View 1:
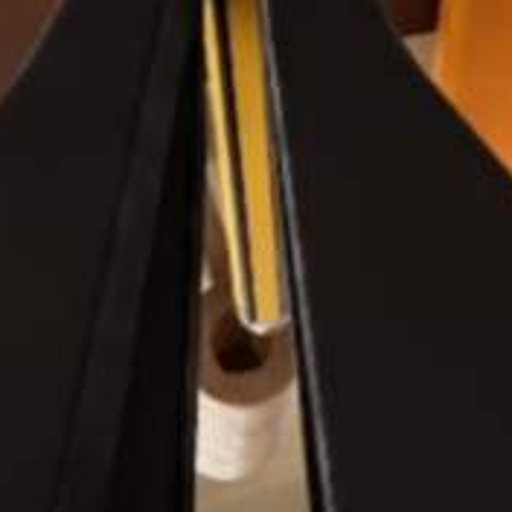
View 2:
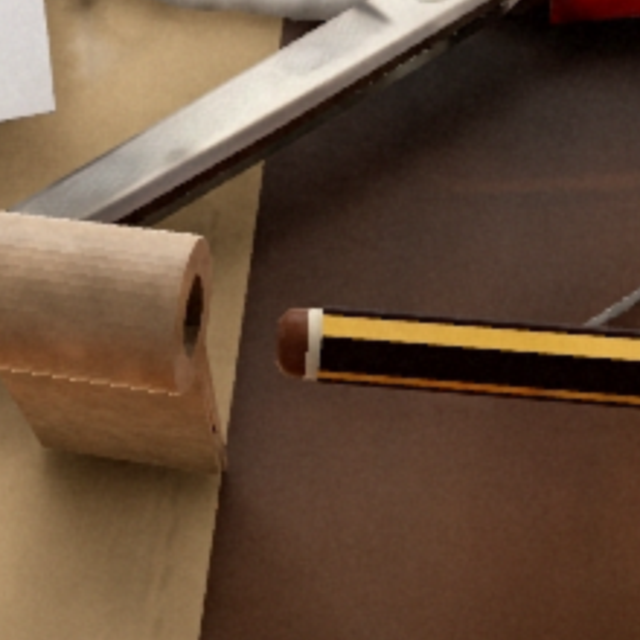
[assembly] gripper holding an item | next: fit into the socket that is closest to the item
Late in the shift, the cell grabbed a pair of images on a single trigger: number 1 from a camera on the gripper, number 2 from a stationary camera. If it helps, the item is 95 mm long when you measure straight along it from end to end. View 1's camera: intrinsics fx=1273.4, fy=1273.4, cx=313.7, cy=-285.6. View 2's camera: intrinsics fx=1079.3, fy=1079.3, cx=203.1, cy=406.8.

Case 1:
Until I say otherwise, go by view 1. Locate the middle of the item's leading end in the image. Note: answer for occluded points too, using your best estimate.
(265, 311)
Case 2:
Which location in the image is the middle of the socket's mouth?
(241, 339)
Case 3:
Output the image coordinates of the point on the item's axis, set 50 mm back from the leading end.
(243, 54)
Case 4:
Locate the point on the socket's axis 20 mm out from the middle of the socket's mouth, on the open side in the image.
(255, 264)
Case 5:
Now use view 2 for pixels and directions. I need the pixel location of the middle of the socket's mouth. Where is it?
(193, 316)
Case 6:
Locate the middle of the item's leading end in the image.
(276, 341)
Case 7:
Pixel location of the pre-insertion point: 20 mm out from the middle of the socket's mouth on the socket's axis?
(400, 344)
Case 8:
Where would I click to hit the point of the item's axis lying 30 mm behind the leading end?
(601, 367)
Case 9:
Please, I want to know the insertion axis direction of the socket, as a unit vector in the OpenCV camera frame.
[-0.97, -0.15, 0.19]
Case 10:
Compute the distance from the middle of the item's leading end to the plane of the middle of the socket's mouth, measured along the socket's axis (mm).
9 mm
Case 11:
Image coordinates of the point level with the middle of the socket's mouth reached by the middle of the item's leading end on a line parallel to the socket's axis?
(188, 328)
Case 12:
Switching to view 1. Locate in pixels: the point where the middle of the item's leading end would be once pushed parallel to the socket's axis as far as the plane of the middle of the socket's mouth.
(259, 342)
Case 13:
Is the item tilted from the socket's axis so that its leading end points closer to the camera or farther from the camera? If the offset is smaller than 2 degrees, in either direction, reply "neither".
neither
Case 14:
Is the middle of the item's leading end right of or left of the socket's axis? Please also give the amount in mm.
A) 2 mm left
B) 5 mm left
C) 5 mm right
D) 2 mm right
D
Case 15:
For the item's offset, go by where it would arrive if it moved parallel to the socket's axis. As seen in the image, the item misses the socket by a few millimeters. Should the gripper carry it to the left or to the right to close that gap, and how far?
To the left, 2 mm
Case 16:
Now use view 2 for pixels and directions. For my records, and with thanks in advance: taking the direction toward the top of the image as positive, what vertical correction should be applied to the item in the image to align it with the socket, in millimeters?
+1 mm
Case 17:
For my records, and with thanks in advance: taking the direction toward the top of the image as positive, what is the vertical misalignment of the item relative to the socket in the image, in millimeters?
-1 mm
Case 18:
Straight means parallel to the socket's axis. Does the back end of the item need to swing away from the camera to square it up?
No
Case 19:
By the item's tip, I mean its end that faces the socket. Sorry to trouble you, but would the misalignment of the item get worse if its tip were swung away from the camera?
No
